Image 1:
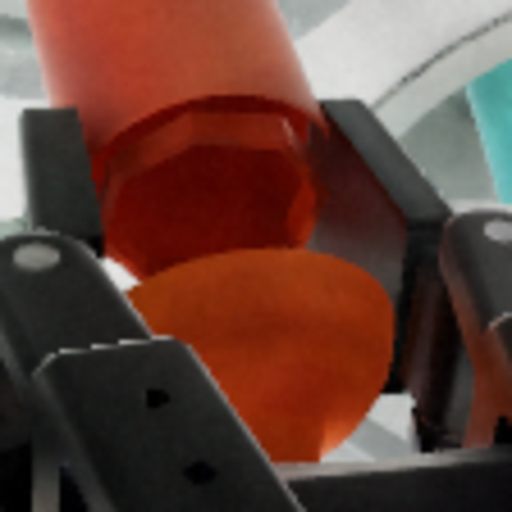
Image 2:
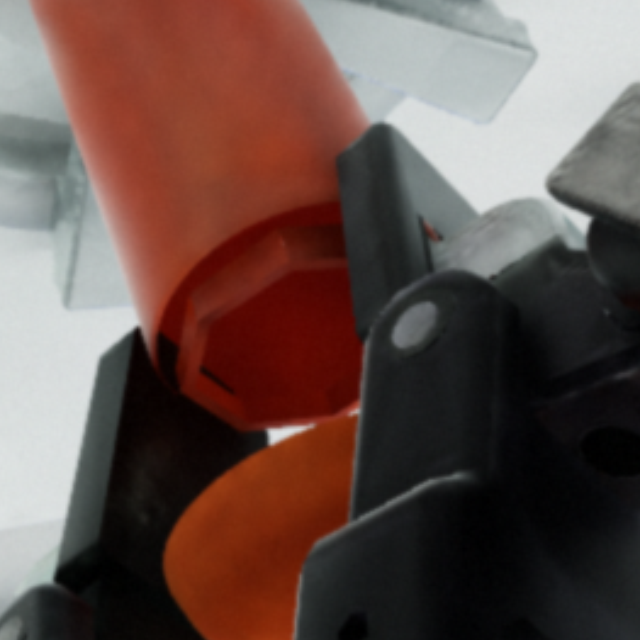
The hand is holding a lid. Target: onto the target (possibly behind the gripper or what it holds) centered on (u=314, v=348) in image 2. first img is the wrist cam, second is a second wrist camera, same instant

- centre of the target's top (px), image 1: (211,217)
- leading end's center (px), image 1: (236,345)
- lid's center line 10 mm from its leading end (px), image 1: (248,422)
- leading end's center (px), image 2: (344,517)
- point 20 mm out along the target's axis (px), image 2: (369,501)
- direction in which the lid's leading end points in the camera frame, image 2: [-0.28, -0.74, 0.61]
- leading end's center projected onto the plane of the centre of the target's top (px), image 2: (284,341)
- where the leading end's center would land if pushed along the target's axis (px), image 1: (207,196)

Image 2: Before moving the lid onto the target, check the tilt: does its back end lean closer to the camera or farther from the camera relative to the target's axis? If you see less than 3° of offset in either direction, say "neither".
neither

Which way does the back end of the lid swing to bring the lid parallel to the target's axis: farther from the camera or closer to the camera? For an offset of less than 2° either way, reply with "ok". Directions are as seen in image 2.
ok

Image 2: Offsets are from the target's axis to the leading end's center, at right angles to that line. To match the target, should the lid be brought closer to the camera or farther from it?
Farther

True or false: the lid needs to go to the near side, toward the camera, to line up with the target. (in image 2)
False
